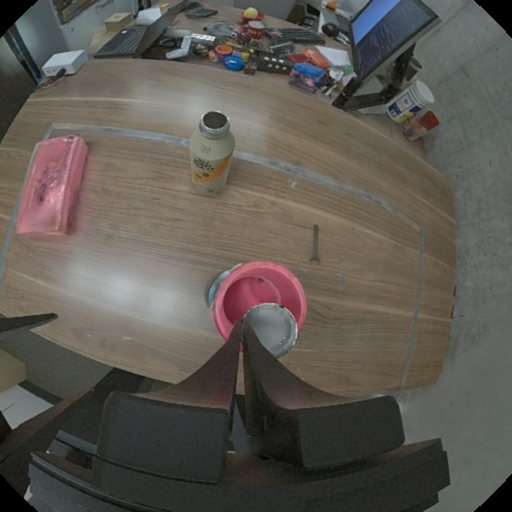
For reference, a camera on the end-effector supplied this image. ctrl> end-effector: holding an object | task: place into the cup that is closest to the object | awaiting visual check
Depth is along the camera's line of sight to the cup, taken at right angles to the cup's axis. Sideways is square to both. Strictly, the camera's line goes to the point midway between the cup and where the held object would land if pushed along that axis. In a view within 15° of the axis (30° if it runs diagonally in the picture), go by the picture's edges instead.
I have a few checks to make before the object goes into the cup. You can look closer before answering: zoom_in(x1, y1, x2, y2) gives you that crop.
zoom_in(180, 210, 360, 390)
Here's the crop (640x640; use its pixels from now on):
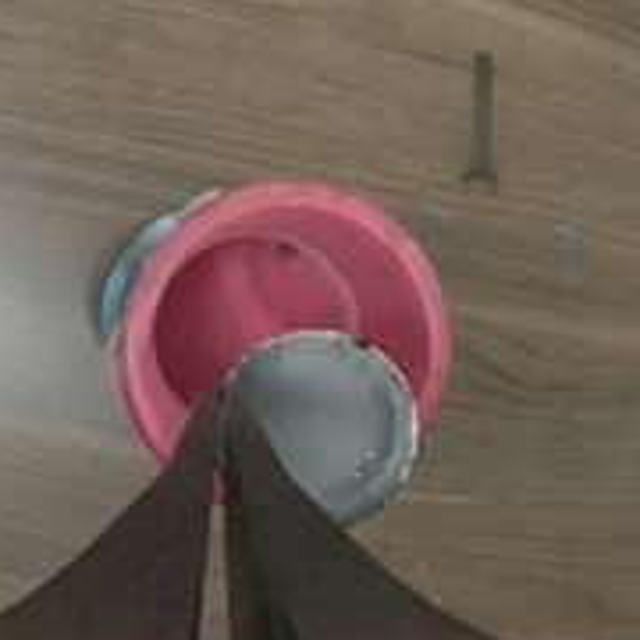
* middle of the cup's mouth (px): (295, 354)
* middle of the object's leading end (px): (305, 422)
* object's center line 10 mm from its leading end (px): (312, 430)
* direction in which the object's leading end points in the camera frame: [-0.09, 0.16, 0.98]
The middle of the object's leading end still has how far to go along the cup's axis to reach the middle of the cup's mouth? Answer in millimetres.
Hard to tell from this far: probably 1 to 19 mm. A closer look would settle it.
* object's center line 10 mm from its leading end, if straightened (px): (319, 432)
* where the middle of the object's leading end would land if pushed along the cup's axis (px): (297, 416)
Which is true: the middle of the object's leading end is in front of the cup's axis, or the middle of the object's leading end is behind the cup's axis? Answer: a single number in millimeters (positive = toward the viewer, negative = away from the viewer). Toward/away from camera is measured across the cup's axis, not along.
-7.2
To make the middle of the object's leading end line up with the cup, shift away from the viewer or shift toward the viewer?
toward
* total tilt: 8.3°
